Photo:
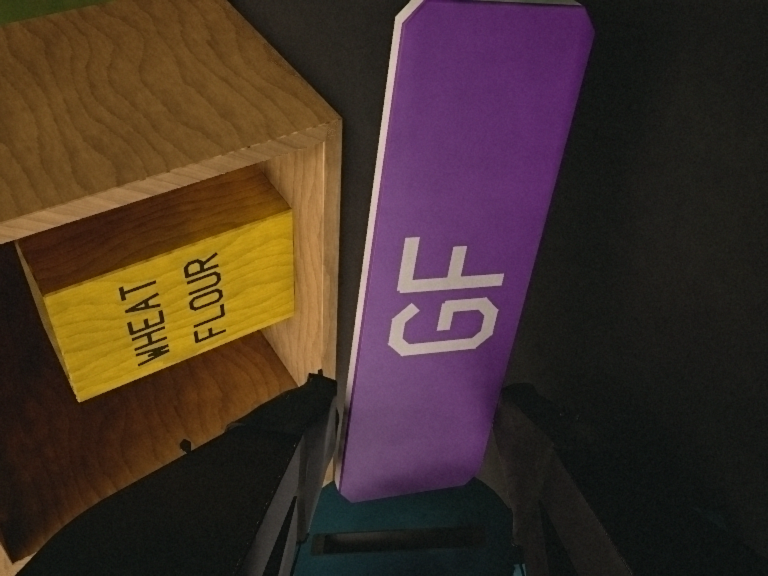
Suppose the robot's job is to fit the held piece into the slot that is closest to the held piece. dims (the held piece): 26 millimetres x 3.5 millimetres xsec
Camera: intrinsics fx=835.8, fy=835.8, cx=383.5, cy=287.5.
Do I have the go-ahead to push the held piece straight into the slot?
Not yet. Tilt the held piece's rear end 13° left and 4° away from the camera, pivoting on its leading end. Twist it 20° clockwise, as seen from its rear end. Shift the held piece 2.9 mm left and 0.9 mm toward the camera. Then slide it straight in.
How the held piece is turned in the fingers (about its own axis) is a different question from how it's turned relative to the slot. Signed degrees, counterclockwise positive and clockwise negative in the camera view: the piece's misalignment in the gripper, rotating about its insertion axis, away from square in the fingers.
21°
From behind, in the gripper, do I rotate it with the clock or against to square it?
with
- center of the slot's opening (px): [397, 540]
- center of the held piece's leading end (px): [406, 487]
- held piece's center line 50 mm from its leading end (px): [455, 241]
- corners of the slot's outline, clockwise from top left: [325, 534], [471, 527], [473, 546], [322, 553]
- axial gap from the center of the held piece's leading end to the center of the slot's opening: 11.6 mm
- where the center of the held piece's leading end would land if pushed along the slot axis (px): [412, 534]
